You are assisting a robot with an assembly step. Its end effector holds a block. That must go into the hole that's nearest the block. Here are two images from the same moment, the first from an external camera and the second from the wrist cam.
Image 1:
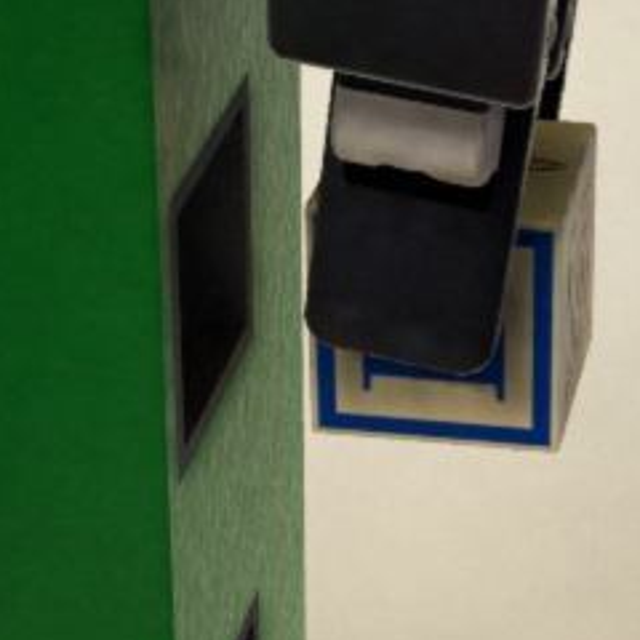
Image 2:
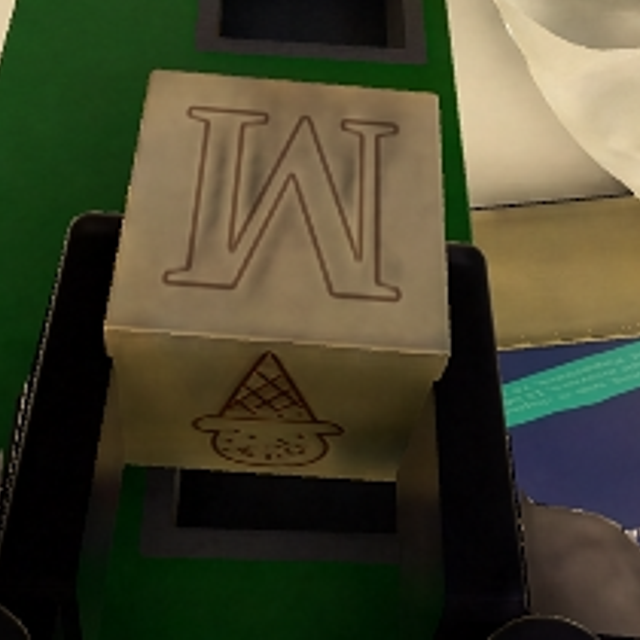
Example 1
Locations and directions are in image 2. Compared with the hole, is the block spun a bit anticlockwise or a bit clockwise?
clockwise
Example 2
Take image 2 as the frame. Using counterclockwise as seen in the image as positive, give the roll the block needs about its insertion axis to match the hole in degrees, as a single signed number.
2
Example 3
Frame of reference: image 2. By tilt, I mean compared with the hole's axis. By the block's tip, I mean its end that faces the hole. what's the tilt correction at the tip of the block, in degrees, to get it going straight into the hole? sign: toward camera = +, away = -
+2°
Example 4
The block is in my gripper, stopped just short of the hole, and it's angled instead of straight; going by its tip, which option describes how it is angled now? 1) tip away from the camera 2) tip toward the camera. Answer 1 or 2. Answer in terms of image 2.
1
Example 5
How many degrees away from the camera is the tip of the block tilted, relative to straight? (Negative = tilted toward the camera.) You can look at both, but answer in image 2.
2°
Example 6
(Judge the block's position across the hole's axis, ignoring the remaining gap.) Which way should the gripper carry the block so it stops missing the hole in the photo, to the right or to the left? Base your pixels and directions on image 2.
It should carry it to the right.
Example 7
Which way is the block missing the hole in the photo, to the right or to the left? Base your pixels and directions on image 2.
It's missing it to the left.
